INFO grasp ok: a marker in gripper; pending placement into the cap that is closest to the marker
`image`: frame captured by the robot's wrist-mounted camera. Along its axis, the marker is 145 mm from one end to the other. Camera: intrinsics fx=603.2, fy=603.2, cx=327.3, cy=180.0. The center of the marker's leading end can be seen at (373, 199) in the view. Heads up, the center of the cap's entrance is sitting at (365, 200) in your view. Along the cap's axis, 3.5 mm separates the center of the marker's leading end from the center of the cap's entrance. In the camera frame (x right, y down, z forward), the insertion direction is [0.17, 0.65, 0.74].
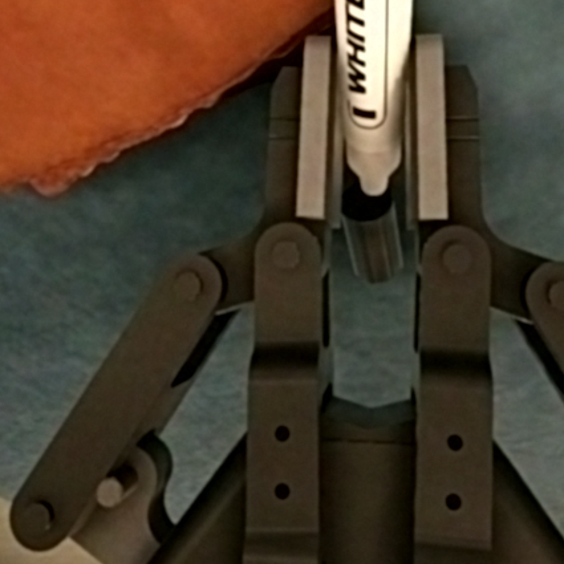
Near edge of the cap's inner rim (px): (369, 219)
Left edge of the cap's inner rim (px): (342, 205)
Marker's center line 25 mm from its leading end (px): (373, 133)
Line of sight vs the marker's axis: 38 degrees
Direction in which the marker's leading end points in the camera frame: [0.06, 0.64, 0.77]
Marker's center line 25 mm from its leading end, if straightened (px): (361, 133)
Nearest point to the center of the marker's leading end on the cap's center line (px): (364, 192)
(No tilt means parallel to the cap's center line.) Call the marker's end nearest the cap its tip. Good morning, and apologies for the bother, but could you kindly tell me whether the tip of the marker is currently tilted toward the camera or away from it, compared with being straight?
Away
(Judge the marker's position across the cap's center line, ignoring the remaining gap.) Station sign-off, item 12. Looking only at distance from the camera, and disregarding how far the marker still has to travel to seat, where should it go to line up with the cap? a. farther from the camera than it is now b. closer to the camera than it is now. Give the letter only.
a
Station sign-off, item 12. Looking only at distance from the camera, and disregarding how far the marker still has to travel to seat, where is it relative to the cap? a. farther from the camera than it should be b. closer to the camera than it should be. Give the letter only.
b
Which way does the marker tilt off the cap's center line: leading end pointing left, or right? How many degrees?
6 degrees left
